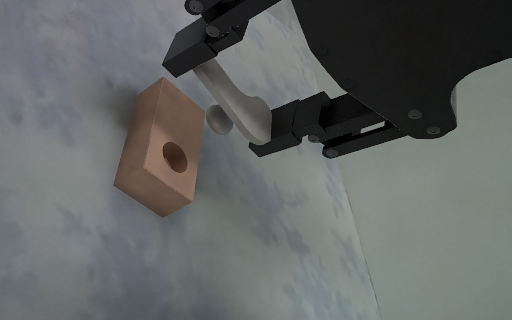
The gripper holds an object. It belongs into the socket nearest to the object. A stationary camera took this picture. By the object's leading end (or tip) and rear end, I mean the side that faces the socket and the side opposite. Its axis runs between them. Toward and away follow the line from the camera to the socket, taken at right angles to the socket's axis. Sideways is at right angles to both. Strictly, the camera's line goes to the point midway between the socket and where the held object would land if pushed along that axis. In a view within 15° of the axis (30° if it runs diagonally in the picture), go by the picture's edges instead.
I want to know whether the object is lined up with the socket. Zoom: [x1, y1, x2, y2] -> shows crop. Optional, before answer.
[140, 100, 270, 230]
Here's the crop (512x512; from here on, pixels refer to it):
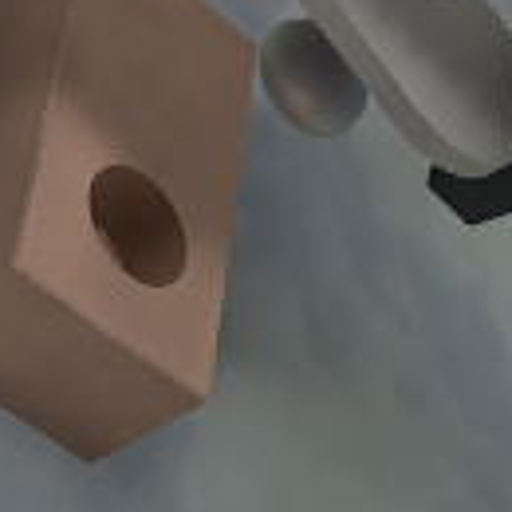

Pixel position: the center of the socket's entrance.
(139, 225)

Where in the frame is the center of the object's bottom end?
(285, 94)

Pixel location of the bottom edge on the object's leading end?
(313, 141)

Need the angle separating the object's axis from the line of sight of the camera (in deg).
59

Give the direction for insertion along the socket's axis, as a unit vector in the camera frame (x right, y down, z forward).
[-0.77, 0.42, 0.49]

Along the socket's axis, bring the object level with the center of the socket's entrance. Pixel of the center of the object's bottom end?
(124, 192)

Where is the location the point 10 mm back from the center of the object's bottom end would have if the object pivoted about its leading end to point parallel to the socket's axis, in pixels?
(360, 48)

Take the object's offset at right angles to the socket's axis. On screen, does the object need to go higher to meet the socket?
No

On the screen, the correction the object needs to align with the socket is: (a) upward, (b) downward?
(b) downward

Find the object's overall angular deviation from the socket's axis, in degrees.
1
